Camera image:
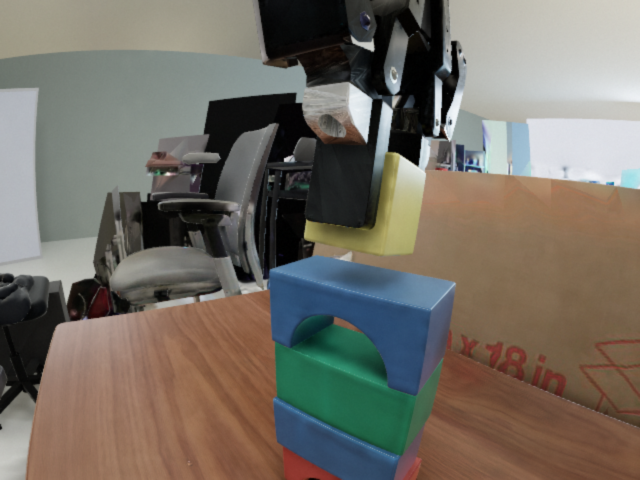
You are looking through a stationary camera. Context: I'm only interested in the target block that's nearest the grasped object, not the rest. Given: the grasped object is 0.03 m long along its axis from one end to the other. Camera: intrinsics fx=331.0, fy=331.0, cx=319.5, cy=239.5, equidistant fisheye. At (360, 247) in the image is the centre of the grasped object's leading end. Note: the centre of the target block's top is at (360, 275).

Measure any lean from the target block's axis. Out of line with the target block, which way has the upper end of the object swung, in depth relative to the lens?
Away from the lens
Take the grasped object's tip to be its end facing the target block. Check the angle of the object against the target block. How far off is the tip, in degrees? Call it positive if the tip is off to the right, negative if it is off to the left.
-7°
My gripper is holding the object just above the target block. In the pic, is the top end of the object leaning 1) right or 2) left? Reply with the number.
1
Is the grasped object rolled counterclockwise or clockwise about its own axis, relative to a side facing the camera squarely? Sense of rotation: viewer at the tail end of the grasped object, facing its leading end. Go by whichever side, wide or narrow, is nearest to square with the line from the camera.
clockwise
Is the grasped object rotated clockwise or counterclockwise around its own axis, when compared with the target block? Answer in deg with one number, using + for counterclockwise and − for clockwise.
1
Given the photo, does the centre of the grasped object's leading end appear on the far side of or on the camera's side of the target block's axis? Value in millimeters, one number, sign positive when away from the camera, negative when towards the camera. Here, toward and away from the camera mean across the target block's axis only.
0.5
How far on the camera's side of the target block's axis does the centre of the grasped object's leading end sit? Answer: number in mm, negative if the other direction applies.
-0.5
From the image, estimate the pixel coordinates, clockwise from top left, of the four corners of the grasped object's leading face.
(300, 239), (345, 241), (414, 255), (381, 257)
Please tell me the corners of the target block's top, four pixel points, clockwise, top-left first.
(267, 269), (316, 254), (456, 280), (430, 309)
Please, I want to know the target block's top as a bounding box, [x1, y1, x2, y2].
[267, 254, 456, 309]
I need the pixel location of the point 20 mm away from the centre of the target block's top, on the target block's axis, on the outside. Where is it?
(363, 217)
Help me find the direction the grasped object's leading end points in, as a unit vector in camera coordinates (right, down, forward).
[-0.15, 0.98, 0.08]
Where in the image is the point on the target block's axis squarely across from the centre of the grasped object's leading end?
(362, 248)
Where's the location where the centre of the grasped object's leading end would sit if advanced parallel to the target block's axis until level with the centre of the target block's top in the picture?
(359, 275)
